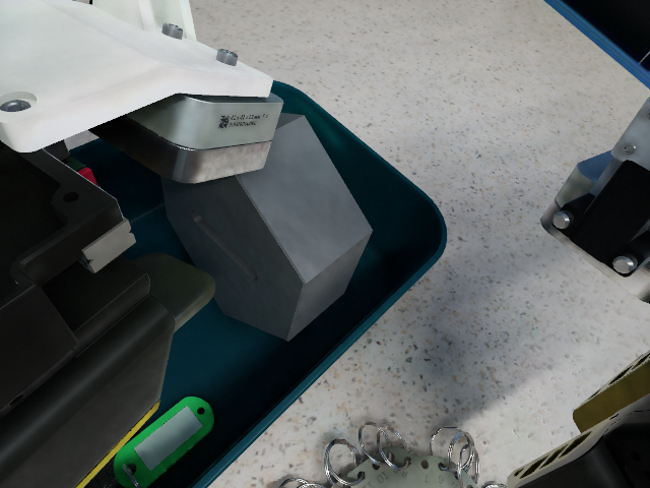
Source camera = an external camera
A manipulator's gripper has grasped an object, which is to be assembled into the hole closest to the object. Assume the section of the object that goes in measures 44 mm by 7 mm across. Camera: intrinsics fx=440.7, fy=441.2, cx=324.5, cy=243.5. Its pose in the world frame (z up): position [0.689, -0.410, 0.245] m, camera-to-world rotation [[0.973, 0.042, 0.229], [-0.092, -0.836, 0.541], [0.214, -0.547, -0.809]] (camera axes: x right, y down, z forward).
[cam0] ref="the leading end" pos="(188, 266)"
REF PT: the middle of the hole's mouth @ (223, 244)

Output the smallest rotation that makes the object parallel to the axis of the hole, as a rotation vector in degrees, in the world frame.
[4, -4, -8]
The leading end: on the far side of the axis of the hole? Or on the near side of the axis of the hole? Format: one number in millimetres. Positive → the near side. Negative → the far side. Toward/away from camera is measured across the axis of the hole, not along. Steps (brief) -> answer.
Leading end at (188, 266), hole at (223, 244)
Gap along the axis ≈ 18.7 mm
Pushed straight in, it lands at (222, 243)
Its miss has a component of 0.1 px to the near side
Scale that way ≈ 0.81 px/mm
Offset = 0.1 / 0.81 = 0.1 mm
Answer: 0.1
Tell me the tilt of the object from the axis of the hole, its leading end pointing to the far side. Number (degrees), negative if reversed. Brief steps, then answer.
If it were straight, the object would be seen about 74° from end-on
It's seen about 65° from end-on
Its back end leans 74 - 65 = 9° to the near side, so its leading end points to the far side
Answer: 9
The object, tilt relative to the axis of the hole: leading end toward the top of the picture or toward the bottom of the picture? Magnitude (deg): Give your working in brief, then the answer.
Leading end at (188, 266)
10 mm back along its center line: (170, 280)
If it were straight, that would be at (168, 279)
The difference has a component of 2.0 px toward the bottom of the picture
At about 2.42 px/mm, that's 2.0 / 2.42 = 0.8 mm
Its back end leans asin(0.8 / 10) = 5° that way, so its leading end points toward the top of the picture
Answer: Up, 5°
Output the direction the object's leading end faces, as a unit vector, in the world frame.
[0.66, 0.75, -0.10]
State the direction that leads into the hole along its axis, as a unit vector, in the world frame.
[0.76, 0.65, 0.00]
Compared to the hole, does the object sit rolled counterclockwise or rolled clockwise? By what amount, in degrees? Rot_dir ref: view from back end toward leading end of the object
Counterclockwise, 22°
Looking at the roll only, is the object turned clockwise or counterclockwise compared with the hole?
Counterclockwise
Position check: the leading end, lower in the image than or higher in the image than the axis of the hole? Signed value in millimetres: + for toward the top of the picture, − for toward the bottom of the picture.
0.3
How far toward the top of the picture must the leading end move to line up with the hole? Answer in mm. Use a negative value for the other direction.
-0.3
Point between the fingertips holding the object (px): (30, 395)
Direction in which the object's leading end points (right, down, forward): [0.55, -0.54, 0.64]
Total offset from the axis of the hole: 0.3 mm
